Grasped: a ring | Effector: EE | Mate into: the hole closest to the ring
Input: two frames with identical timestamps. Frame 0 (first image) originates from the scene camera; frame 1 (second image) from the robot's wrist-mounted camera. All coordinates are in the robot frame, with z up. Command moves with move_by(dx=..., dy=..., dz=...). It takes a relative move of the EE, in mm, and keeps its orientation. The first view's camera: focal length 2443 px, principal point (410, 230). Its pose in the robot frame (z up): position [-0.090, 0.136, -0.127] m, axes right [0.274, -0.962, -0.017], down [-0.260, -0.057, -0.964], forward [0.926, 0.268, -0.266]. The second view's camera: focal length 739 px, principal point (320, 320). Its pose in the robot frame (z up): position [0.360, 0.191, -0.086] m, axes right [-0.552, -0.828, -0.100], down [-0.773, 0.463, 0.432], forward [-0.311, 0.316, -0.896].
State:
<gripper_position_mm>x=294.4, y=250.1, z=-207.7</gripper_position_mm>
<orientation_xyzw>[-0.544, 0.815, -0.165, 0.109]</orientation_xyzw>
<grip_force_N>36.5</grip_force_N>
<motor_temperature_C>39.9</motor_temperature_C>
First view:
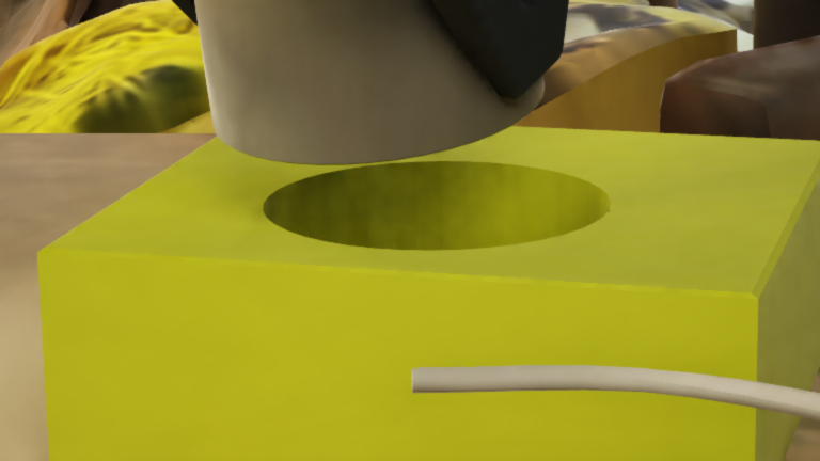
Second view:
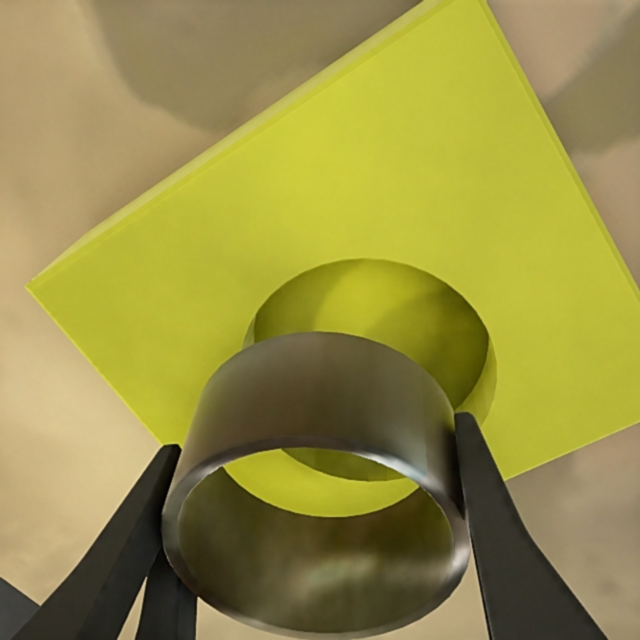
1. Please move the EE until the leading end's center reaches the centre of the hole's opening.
move_by(dx=0.2, dy=-9.7, dz=-16.2)
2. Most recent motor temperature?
39.9 C
